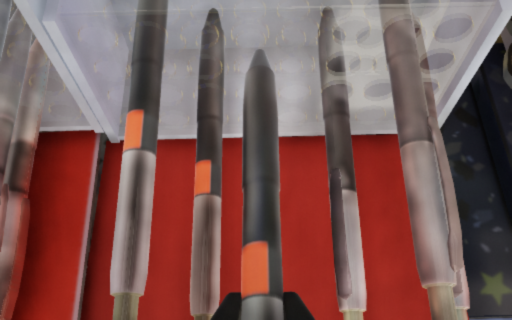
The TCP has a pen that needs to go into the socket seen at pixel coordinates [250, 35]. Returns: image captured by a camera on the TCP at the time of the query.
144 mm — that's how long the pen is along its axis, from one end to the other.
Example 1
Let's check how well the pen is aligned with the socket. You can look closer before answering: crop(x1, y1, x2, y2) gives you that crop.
crop(180, 0, 330, 150)
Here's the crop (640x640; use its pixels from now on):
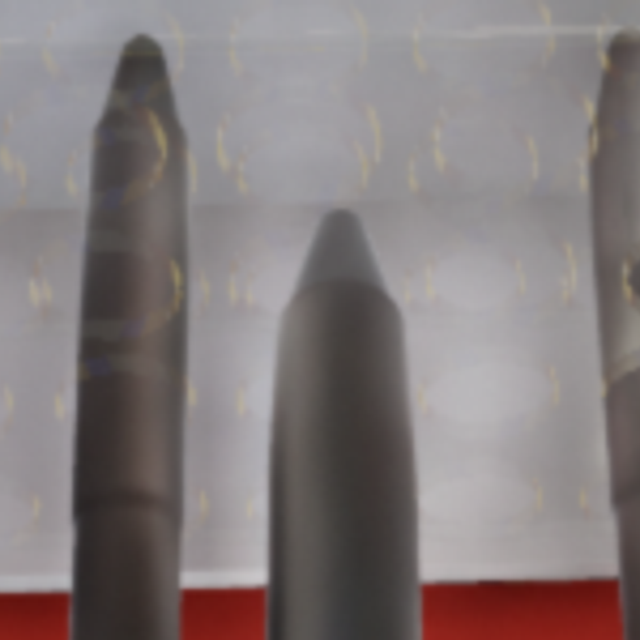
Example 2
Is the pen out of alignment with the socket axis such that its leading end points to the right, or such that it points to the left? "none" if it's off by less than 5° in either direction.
none
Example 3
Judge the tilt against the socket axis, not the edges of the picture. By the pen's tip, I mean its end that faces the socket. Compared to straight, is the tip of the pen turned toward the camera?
No
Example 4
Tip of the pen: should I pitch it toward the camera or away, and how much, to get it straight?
Toward, 10°
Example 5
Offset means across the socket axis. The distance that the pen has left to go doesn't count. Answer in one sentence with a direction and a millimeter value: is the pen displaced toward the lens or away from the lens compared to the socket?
It is displaced 5.3 mm away from the lens.
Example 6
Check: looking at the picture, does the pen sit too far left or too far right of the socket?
Too far right
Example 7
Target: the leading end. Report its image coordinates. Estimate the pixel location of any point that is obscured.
[340, 219]
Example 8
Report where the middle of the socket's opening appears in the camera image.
[299, 151]
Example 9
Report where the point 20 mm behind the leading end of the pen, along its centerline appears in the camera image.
[341, 392]
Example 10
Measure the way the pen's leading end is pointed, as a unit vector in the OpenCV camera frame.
[0.00, -0.79, 0.61]
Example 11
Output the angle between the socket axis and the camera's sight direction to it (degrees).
47°
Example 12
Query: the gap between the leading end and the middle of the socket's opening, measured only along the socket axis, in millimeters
2.6 mm
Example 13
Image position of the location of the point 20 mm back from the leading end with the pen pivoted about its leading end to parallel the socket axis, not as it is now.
[346, 421]
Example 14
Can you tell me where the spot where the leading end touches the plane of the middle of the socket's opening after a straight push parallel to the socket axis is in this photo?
[339, 195]
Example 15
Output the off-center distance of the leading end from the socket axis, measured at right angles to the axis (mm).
6.1 mm
